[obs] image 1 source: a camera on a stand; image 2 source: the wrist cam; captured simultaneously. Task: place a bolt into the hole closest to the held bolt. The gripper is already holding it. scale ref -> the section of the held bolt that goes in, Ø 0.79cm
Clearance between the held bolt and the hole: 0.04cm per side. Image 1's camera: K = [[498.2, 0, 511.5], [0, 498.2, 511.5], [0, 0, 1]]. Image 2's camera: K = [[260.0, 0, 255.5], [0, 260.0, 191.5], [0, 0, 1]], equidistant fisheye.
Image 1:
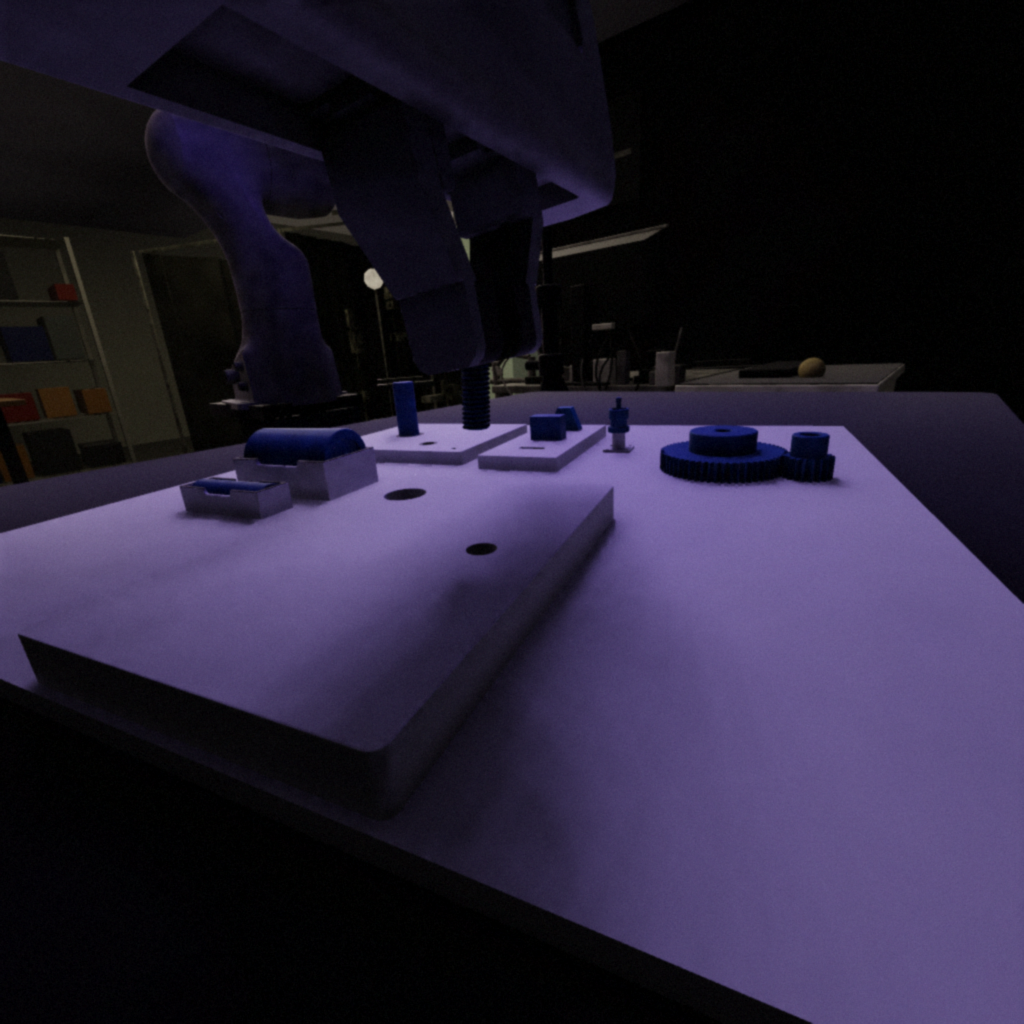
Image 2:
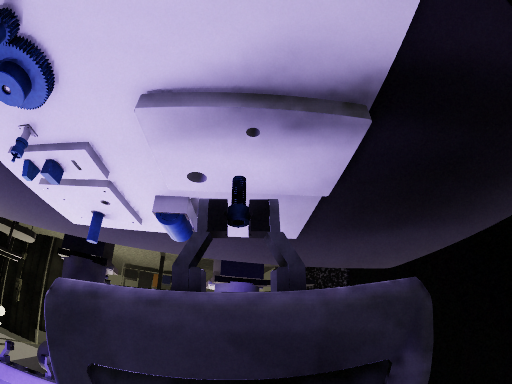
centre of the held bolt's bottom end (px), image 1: (476, 427)
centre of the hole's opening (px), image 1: (481, 548)
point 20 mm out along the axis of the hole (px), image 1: (475, 482)
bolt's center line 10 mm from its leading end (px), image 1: (475, 391)
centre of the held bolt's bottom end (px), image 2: (239, 179)
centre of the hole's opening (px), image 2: (253, 132)
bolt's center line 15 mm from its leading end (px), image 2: (238, 201)
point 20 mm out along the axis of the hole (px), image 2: (252, 157)
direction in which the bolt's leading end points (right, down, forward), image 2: [-0.01, -0.83, 0.55]
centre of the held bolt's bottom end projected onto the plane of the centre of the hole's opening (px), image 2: (242, 134)
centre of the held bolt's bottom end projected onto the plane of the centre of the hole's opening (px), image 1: (485, 539)

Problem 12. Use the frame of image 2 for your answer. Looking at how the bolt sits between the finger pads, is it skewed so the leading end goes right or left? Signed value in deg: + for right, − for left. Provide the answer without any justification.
1

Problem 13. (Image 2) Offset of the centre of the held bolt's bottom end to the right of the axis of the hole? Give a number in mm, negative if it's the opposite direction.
-7

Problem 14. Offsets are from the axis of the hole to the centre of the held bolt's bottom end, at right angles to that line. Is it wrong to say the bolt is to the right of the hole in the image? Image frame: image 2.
Yes

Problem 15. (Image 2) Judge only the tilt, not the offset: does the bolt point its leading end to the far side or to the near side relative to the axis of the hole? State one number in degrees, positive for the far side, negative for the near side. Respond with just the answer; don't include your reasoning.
5

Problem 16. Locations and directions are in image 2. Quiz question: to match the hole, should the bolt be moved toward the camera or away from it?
Toward it

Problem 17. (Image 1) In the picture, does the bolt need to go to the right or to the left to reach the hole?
It needs to go to the left.

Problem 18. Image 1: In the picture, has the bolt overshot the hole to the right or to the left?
It has overshot to the right.
